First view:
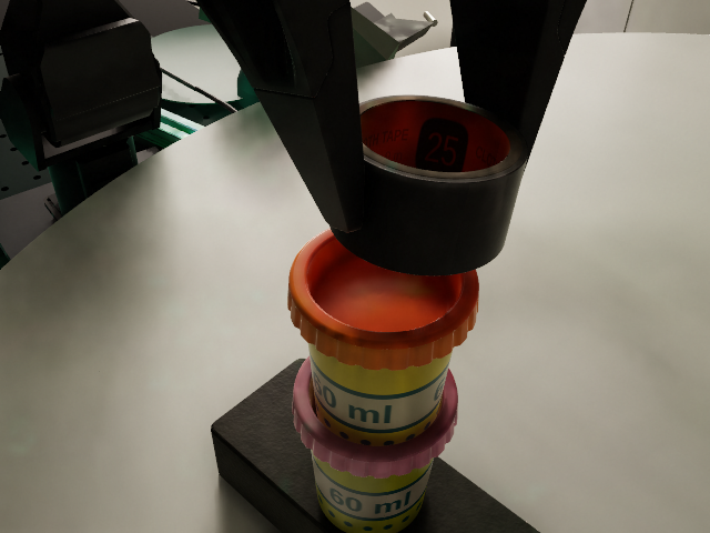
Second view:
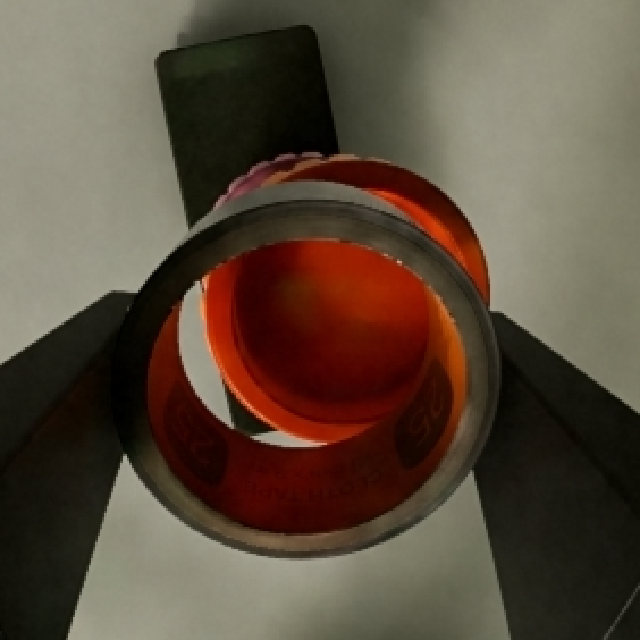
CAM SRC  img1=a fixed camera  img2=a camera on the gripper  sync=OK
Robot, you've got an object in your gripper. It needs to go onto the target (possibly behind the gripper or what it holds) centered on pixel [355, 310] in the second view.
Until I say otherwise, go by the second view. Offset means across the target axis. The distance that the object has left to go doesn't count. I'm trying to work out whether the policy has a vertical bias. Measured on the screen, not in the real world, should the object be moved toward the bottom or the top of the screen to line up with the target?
Top

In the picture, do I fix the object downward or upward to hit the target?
Fix it upward in the picture.

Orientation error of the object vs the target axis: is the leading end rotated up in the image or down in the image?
up

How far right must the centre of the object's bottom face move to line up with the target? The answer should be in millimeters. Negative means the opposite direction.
10

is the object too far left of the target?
yes

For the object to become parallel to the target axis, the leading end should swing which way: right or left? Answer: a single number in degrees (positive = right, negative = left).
-7

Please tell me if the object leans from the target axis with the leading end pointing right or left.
right
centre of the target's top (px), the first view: x=384, y=274
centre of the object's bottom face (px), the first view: x=416, y=223
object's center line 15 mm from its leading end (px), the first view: x=425, y=172
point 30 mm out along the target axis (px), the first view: x=389, y=179
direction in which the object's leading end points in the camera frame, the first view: [-0.10, 0.81, 0.58]
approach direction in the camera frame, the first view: [-0.02, 0.75, 0.66]
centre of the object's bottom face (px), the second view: x=304, y=334
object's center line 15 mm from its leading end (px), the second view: x=307, y=368
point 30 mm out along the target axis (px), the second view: x=407, y=363
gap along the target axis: 12 mm
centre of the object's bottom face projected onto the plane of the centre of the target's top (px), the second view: x=293, y=316
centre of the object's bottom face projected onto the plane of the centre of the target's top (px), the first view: x=413, y=257

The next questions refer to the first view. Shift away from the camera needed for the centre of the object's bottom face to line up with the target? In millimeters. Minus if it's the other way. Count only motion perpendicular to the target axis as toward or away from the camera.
-7

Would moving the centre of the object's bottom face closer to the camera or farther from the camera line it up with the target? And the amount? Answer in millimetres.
7 mm closer

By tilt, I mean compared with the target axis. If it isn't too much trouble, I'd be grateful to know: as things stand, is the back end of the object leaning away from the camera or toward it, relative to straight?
Away

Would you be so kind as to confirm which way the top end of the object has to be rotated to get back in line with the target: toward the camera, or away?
Toward
